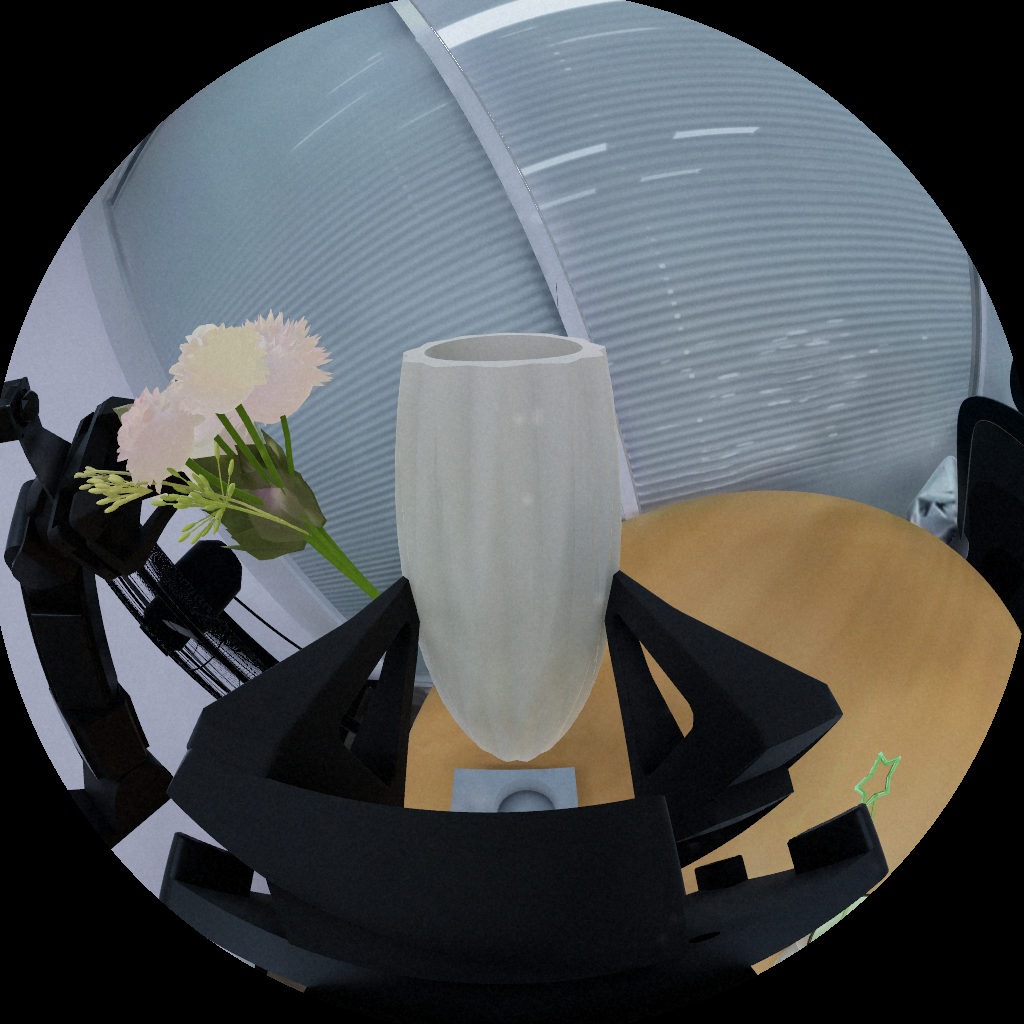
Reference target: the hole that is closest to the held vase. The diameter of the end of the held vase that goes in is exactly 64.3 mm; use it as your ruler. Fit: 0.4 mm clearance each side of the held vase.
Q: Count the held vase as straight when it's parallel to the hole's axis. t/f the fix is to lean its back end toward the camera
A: false
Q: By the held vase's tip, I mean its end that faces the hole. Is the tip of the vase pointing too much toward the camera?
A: No
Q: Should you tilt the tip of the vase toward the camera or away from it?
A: toward
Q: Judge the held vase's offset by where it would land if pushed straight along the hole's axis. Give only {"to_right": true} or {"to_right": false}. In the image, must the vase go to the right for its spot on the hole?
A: {"to_right": true}
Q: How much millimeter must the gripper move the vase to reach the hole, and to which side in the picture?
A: 4.4 mm to the right
